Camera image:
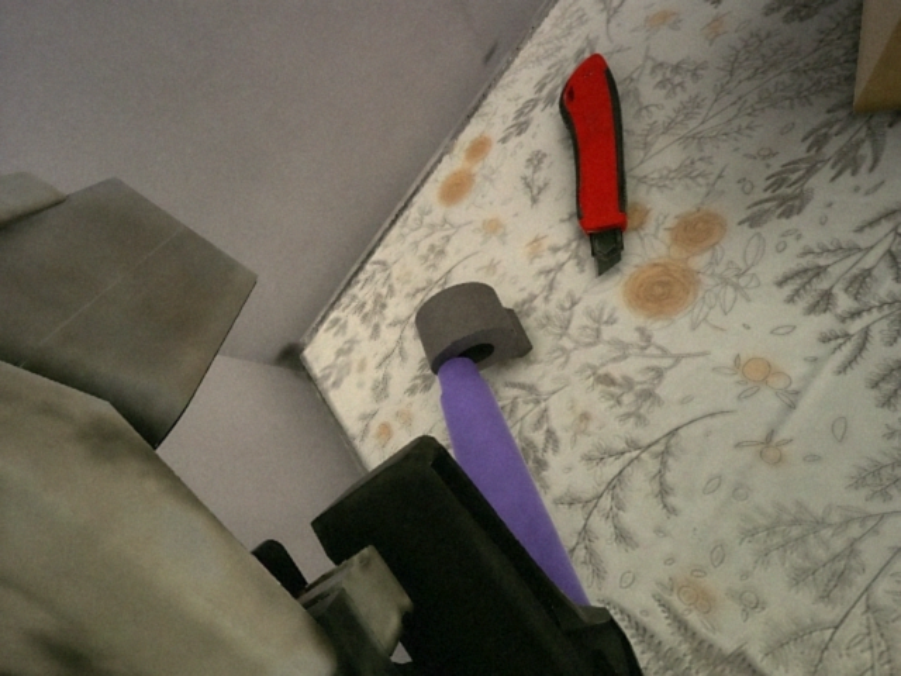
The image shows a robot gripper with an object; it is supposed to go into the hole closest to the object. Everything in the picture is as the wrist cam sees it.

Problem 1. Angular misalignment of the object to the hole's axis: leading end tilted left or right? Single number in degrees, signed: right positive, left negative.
0
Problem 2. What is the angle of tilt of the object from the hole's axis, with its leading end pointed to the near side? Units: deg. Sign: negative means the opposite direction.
-20
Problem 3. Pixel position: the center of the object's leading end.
(456, 371)
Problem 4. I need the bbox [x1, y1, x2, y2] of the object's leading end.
[437, 356, 475, 384]
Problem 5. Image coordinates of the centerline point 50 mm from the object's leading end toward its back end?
(480, 437)
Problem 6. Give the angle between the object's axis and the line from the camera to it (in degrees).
47 degrees
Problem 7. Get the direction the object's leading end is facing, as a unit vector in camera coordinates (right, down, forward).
[-0.24, -0.62, 0.75]
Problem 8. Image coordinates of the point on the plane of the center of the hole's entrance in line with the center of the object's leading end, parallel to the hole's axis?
(454, 364)
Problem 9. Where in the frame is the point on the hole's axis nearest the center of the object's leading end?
(477, 362)
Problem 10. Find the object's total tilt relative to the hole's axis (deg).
20 degrees
